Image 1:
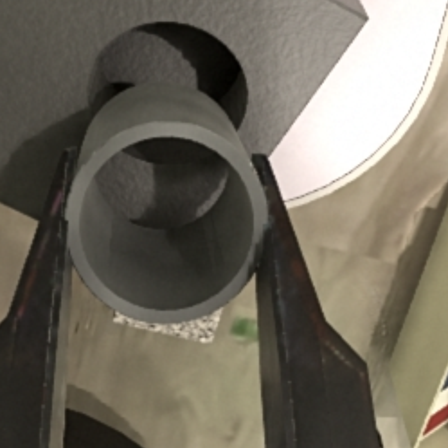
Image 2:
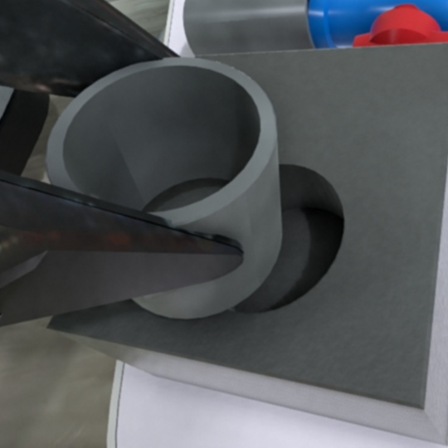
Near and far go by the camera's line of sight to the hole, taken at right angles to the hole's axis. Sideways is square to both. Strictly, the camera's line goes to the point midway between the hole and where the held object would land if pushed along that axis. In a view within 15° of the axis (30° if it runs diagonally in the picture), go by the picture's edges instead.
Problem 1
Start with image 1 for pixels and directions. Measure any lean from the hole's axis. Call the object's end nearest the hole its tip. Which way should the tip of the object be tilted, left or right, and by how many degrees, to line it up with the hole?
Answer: Right, 3 degrees

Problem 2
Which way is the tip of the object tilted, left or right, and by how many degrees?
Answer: Left, 3 degrees

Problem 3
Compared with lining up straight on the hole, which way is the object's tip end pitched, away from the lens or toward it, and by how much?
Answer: Away from the lens, 18°

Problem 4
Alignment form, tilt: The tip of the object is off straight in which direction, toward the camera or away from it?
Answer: The tip is off straight by 18° away from the camera.

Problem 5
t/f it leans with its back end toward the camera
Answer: true

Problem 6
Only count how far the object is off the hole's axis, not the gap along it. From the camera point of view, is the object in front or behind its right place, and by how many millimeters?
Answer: Behind, 11.9 mm

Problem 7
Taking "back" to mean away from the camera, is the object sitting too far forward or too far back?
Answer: too far back

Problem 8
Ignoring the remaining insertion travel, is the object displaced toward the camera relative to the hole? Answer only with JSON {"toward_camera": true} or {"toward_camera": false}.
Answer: {"toward_camera": false}
